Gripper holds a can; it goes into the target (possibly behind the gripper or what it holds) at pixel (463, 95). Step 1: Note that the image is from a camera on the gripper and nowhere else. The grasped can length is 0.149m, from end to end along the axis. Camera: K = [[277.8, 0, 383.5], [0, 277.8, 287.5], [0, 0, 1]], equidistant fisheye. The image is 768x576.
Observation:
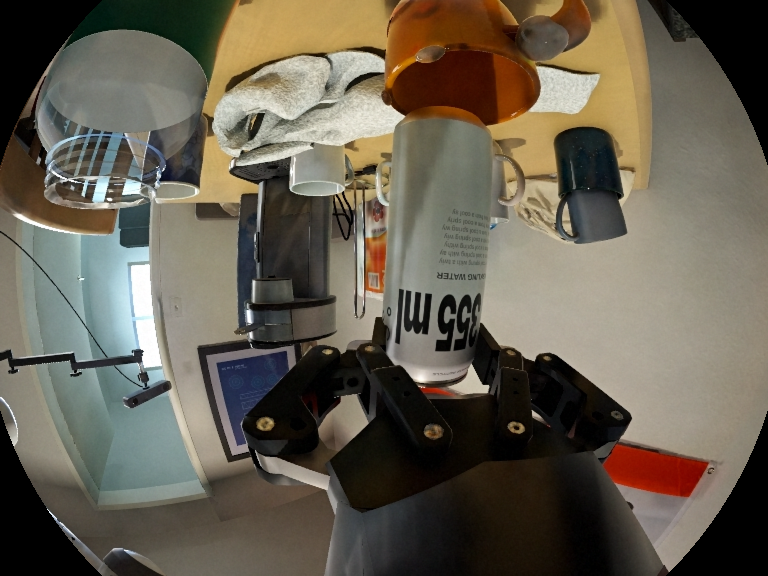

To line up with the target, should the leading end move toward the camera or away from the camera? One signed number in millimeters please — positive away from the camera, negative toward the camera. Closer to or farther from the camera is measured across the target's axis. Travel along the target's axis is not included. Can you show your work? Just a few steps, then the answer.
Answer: Leading end at (443, 122), target at (463, 95)
Gap along the axis ≈ 9.2 mm
Pushed straight in, it lands at (441, 109)
Its miss has a component of 13.1 px away from the camera
Scale that way ≈ 0.86 px/mm
Offset = 13.1 / 0.86 = 15.2 mm
So: -15.2

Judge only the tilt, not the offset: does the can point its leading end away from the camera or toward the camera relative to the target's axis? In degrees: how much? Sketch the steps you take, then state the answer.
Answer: If it were straight, the can would be seen about 62° from end-on
It's seen about 65° from end-on
Its rear end leans 65 - 62 = 3° away from the camera, so its leading end points toward the camera
So: Toward, 3°
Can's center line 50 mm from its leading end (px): (440, 202)
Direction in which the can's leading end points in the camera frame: [0.06, -0.98, -0.17]
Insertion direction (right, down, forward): [-0.02, -0.99, -0.10]
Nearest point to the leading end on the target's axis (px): (465, 109)
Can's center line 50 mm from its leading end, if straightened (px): (448, 201)
